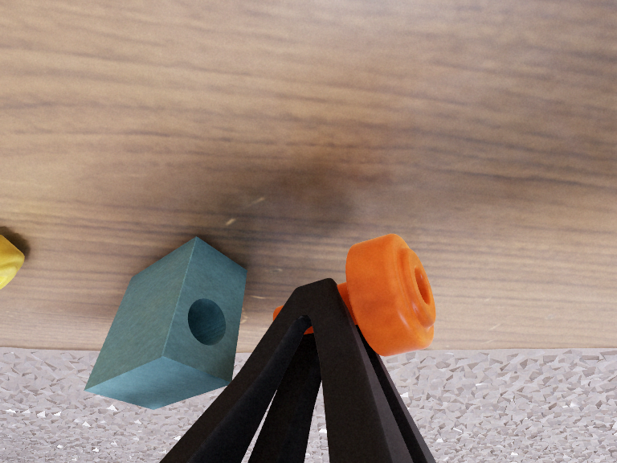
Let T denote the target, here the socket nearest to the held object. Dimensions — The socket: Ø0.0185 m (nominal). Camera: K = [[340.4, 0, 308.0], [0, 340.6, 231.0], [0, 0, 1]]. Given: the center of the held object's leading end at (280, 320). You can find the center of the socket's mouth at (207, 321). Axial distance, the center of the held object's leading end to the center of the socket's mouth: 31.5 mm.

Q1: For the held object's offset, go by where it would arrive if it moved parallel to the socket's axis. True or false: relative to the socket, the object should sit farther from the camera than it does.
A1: False
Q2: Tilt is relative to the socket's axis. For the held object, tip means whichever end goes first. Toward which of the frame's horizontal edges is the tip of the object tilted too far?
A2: Toward the top edge
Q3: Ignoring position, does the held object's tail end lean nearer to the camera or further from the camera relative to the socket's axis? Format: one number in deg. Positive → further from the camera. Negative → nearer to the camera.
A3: -0.7
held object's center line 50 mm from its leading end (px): (422, 285)
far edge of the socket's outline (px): (223, 315)
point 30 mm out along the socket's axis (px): (264, 294)
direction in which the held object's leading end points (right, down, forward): [-0.83, 0.32, 0.46]
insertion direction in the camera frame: [-0.80, 0.42, 0.43]
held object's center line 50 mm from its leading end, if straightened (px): (414, 266)
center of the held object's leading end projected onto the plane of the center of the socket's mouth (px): (219, 345)
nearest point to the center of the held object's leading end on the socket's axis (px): (268, 293)
